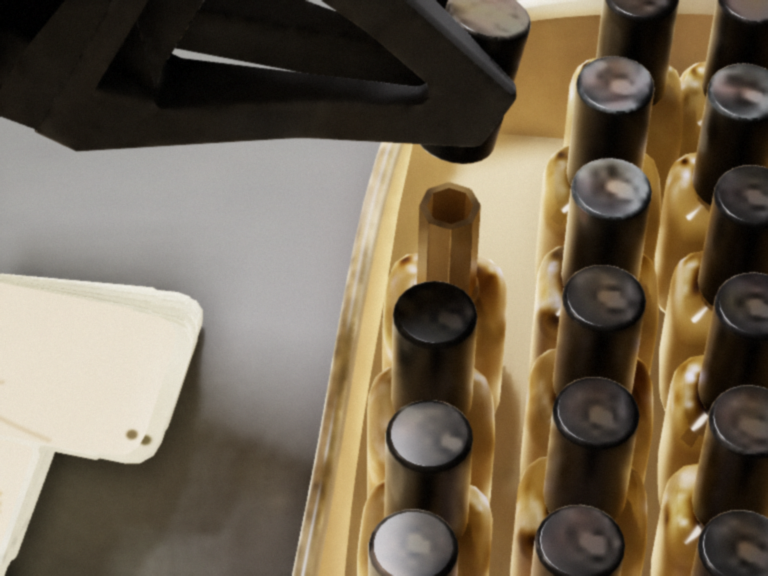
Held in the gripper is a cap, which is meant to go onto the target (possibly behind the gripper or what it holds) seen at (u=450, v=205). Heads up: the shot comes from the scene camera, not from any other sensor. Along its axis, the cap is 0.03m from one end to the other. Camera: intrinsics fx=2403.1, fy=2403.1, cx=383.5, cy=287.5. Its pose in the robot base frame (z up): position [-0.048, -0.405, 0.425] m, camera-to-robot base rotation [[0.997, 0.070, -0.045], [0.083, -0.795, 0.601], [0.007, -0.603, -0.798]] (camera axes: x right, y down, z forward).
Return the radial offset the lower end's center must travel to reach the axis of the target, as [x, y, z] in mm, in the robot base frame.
[0.0, 0.1, 0.0]
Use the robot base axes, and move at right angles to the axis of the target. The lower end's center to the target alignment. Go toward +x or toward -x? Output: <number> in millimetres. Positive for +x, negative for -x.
0.0
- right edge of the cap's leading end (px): [494, 147]
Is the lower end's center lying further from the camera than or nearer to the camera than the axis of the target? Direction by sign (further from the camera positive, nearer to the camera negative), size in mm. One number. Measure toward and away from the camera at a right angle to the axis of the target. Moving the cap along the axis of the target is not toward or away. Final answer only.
-0.1
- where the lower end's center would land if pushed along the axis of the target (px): [450, 206]
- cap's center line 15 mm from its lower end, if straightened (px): [455, 85]
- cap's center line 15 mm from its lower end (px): [471, 76]
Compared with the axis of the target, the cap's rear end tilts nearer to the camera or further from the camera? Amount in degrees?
12 degrees further
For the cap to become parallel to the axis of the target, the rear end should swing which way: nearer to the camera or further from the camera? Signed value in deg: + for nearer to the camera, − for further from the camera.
12
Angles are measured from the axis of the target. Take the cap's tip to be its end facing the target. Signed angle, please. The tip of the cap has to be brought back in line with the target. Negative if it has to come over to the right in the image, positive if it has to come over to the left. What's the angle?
-11°
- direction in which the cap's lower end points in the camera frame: [-0.20, 0.73, 0.65]
